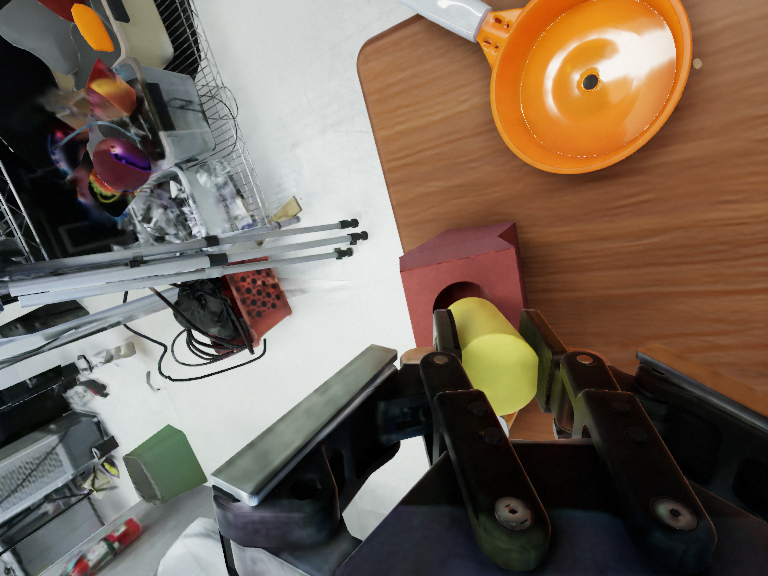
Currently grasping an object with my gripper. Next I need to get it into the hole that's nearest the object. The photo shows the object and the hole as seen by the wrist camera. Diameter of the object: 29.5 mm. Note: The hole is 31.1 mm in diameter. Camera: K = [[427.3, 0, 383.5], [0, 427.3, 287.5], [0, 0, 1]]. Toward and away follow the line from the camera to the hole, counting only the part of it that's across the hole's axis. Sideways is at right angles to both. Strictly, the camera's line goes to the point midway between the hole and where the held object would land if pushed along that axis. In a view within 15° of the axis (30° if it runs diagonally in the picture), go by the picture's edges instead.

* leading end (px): (471, 327)
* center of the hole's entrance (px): (463, 310)
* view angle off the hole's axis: 20 degrees
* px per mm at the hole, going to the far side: 1.9
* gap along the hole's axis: 17.6 mm
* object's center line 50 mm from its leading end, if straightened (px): (495, 374)
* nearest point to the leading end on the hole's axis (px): (468, 322)
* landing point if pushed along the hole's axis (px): (465, 315)
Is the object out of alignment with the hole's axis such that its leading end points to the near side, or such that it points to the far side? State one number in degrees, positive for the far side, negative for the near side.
+4
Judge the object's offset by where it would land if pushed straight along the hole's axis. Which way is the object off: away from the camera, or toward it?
away
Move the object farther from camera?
No
